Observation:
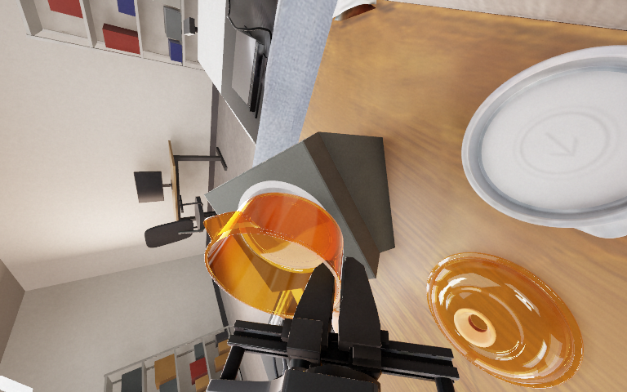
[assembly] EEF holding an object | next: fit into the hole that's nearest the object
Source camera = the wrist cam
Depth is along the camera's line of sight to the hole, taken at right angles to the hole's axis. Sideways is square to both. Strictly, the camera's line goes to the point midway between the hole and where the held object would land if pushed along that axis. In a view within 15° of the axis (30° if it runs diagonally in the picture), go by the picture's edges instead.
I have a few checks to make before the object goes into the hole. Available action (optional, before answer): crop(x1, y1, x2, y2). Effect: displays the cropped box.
crop(180, 70, 440, 330)
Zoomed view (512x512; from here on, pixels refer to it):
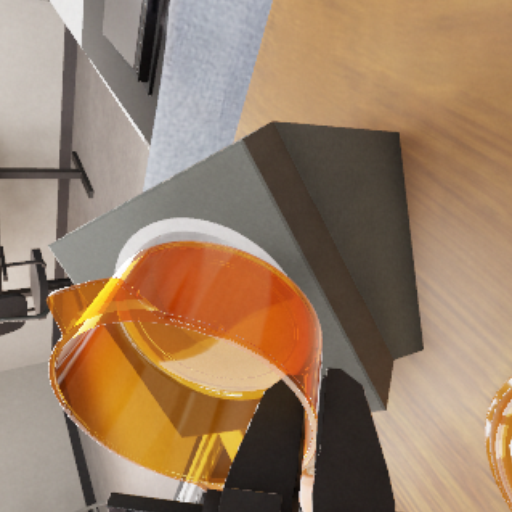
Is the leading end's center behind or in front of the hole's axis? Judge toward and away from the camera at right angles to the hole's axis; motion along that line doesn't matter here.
in front
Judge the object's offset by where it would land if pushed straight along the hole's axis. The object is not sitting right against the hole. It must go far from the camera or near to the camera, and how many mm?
Far from the camera, by 21.8 mm.
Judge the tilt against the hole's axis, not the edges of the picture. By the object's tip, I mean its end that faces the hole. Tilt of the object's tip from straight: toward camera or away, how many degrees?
Toward, 3°
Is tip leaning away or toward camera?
toward
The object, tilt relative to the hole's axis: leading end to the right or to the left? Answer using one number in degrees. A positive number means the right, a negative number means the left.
-12
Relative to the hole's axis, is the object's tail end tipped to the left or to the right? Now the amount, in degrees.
12 deg right
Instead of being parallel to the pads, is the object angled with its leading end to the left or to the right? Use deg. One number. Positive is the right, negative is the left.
2
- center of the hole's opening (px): (205, 317)
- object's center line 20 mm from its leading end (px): (198, 367)
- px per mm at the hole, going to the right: 2.3
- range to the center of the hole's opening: 19.9 cm
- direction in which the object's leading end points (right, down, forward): [0.19, -0.58, 0.79]
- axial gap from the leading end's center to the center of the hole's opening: 2.17 cm
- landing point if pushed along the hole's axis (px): (237, 294)
